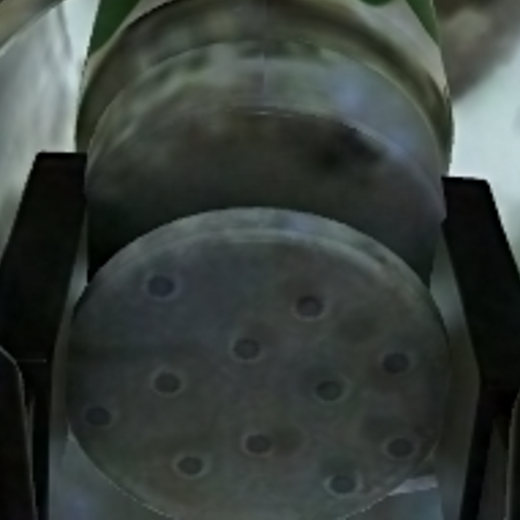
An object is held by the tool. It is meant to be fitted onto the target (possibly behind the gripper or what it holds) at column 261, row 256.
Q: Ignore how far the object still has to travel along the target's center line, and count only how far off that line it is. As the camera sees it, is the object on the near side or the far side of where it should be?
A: the far side
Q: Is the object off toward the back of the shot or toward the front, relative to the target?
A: Toward the back
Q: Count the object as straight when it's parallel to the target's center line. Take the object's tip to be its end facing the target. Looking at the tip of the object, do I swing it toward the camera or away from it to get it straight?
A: Toward
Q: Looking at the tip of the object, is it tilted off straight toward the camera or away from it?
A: Away
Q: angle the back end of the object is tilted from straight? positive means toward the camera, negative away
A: +7°
